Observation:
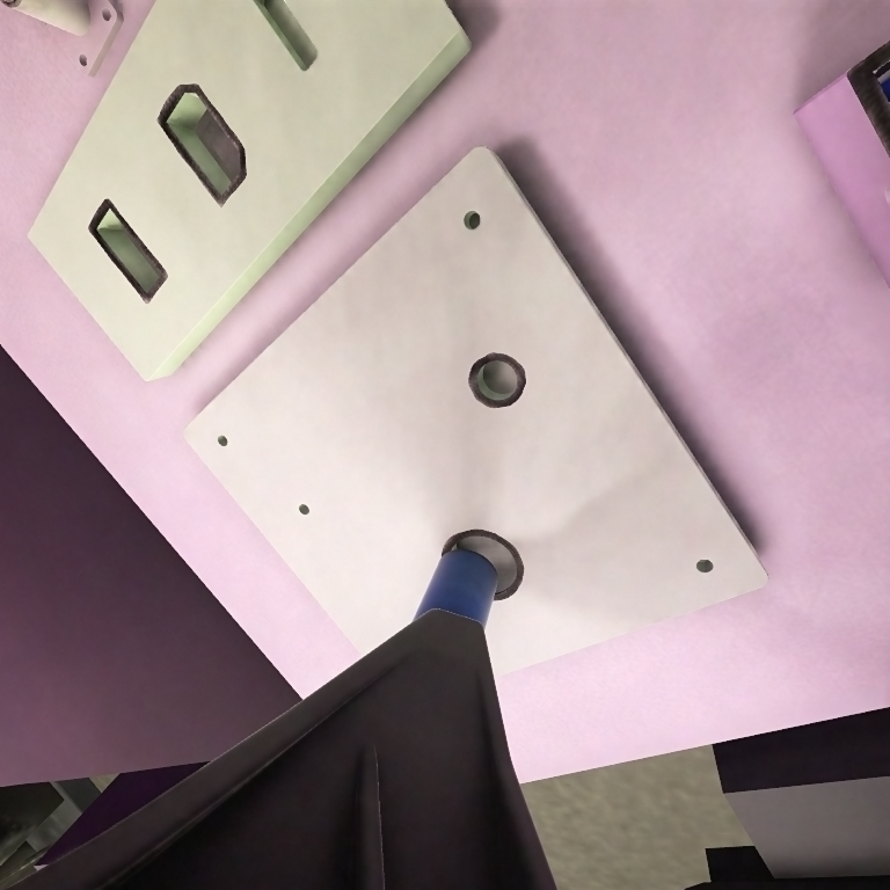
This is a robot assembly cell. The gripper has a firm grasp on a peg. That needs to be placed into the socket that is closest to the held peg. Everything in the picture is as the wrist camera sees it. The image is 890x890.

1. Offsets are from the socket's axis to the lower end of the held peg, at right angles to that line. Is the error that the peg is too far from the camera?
Yes

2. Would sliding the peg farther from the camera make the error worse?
Yes

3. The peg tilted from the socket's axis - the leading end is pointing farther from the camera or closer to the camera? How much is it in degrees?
closer, 4.7°

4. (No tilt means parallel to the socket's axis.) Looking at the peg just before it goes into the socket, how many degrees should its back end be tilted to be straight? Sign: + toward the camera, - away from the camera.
+4.7°

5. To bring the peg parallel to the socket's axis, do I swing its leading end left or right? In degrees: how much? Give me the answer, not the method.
right, 1.9°

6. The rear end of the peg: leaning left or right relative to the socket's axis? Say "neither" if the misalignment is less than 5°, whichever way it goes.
neither

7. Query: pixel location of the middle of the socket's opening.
(482, 566)

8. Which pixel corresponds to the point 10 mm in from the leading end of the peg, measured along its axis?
(457, 600)

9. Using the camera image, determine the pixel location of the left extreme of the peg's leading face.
(439, 561)

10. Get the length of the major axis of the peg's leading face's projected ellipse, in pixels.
63 px

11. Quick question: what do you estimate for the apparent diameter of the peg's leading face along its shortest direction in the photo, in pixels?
46 px

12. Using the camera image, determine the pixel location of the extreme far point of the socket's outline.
(471, 591)

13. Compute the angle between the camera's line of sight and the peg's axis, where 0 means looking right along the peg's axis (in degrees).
43.4°

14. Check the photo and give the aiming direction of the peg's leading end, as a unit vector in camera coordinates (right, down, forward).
[0.28, -0.43, 0.86]

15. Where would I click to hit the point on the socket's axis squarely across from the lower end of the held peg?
(479, 572)

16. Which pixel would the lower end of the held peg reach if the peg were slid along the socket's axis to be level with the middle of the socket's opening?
(470, 567)

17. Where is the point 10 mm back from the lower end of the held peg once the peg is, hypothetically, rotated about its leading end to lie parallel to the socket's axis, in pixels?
(457, 597)
